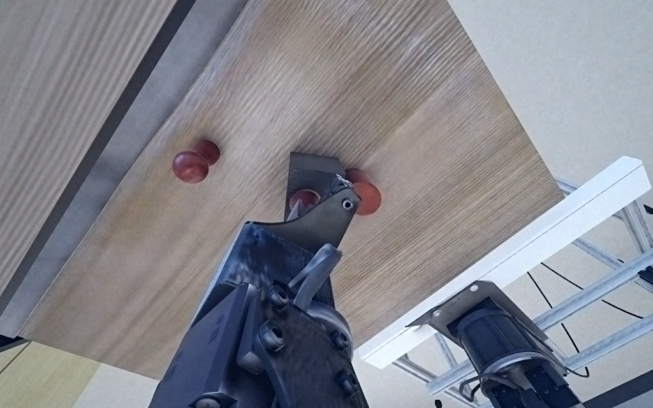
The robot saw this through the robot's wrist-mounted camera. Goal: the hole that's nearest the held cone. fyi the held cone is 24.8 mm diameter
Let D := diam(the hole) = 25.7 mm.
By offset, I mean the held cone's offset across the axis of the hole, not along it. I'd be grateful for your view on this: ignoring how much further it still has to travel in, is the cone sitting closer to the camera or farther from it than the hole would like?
closer
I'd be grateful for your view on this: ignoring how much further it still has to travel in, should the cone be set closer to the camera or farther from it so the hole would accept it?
farther
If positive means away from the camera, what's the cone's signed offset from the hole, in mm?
-2.0 mm
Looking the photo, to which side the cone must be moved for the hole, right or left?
Right
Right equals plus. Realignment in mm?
3.0 mm
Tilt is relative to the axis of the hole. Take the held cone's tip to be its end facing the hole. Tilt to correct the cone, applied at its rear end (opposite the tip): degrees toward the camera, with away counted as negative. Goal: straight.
-8°
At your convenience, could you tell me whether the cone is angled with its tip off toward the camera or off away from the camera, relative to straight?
Away
